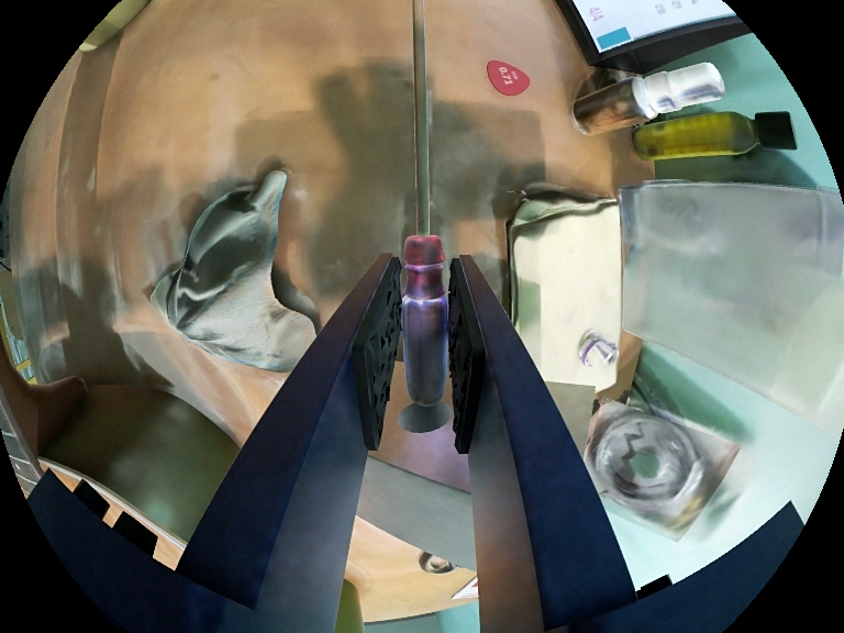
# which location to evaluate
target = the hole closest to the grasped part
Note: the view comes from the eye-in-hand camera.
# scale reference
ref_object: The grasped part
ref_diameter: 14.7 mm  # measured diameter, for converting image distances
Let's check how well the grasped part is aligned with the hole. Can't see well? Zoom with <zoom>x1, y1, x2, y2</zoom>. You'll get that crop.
<zoom>300, 220, 560, 480</zoom>
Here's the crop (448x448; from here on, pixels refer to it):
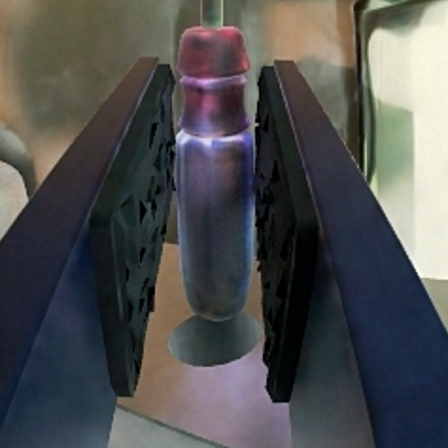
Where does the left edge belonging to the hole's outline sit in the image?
(167, 344)
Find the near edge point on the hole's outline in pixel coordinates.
(220, 365)
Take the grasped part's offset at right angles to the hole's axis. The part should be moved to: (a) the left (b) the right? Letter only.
a
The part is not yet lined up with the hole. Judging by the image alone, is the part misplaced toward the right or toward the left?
Toward the right
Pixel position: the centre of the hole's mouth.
(214, 336)
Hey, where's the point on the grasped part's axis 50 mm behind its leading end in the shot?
(213, 67)
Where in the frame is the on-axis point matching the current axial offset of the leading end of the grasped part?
(209, 314)
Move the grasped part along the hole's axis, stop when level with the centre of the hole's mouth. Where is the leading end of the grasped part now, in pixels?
(221, 328)
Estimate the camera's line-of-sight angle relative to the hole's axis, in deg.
54°
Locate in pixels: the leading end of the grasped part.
(217, 306)
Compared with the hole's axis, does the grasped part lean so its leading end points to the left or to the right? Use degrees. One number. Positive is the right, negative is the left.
-8
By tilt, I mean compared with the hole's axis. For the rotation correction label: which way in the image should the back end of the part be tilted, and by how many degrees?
Left, 8°
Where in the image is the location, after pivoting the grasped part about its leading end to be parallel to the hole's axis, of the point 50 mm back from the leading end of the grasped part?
(171, 69)
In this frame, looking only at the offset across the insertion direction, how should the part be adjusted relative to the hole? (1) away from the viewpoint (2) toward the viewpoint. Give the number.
2
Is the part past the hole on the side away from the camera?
Yes
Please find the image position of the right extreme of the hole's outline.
(260, 326)
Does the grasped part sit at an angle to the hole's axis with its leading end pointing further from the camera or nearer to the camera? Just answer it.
further
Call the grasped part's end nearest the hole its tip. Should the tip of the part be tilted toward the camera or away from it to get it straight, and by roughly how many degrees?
Toward the camera, 3°
